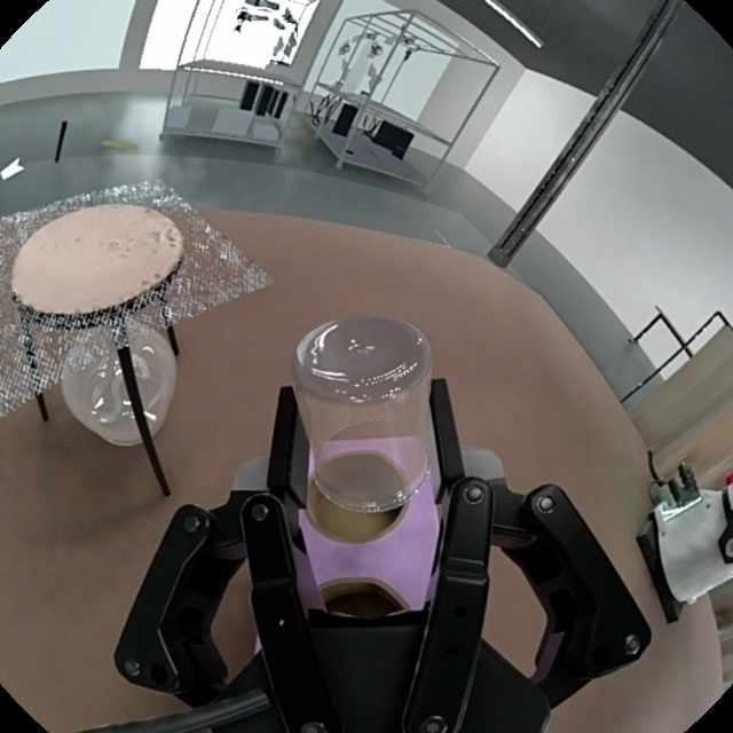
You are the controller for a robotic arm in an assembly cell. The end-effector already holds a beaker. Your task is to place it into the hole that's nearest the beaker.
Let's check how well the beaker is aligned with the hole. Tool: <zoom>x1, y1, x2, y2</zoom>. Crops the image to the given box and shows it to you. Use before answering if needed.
<zoom>220, 310, 510, 600</zoom>
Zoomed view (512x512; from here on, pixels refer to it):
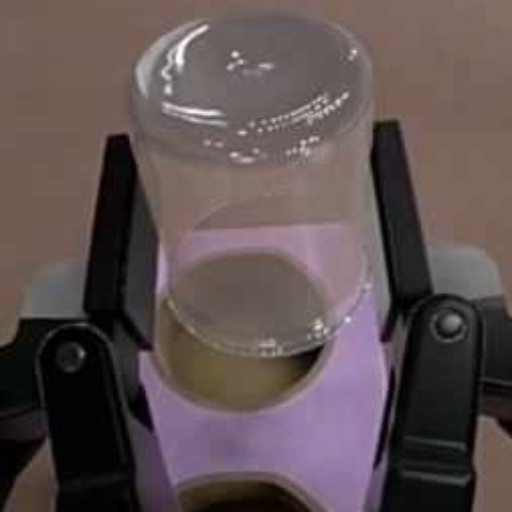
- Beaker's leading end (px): (268, 265)
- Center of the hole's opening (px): (240, 322)
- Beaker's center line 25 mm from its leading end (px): (260, 193)
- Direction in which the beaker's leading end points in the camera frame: [0.08, 0.79, 0.60]
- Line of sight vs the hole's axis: 30°
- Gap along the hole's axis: 34.1 mm
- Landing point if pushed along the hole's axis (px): (278, 331)

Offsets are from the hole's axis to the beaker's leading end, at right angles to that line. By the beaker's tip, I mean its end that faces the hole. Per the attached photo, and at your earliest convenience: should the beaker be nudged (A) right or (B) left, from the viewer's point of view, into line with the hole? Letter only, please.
B

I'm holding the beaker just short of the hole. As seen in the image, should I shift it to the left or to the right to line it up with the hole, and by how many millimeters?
To the left, 10.0 mm

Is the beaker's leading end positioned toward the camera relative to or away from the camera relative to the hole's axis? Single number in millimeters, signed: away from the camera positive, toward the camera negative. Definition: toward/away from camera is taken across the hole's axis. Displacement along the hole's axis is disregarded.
-5.5

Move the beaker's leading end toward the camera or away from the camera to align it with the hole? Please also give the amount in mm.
5.5 mm away

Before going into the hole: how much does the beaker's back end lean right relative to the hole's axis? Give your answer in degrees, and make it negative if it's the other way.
+1
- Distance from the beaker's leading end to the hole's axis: 11.4 mm
